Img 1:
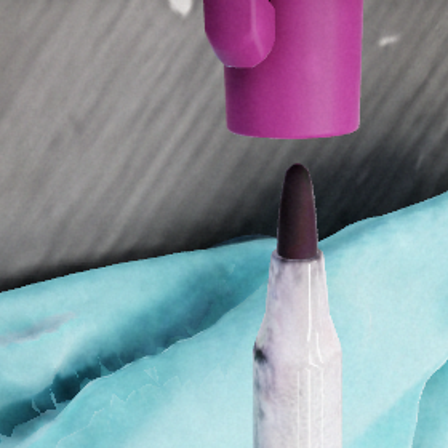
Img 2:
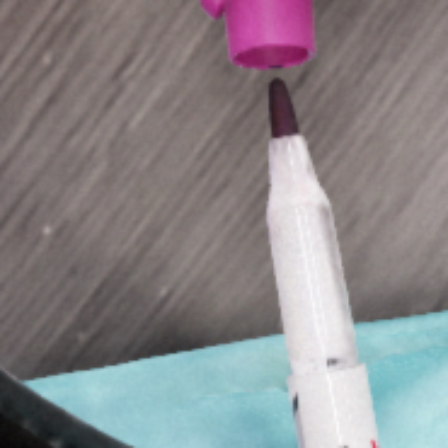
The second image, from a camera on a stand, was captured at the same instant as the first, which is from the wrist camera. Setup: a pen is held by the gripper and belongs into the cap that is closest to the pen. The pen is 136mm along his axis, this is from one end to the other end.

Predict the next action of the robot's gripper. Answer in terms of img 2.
Swing the pen's tail end 5 degrees left and 6 degrees towards the camera, pivoting on its leading end. Then guide it straight in.
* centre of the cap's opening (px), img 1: (292, 129)
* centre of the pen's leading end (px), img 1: (297, 164)
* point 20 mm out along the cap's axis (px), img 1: (293, 369)
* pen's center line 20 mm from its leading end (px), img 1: (296, 387)
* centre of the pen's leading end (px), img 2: (276, 78)
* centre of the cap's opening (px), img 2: (272, 57)
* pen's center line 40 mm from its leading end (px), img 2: (330, 397)
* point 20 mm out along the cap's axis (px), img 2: (285, 218)
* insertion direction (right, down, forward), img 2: [-0.08, -1.00, 0.05]
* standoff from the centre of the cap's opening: 2.7 mm
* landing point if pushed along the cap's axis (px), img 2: (274, 56)
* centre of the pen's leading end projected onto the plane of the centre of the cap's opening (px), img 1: (297, 129)
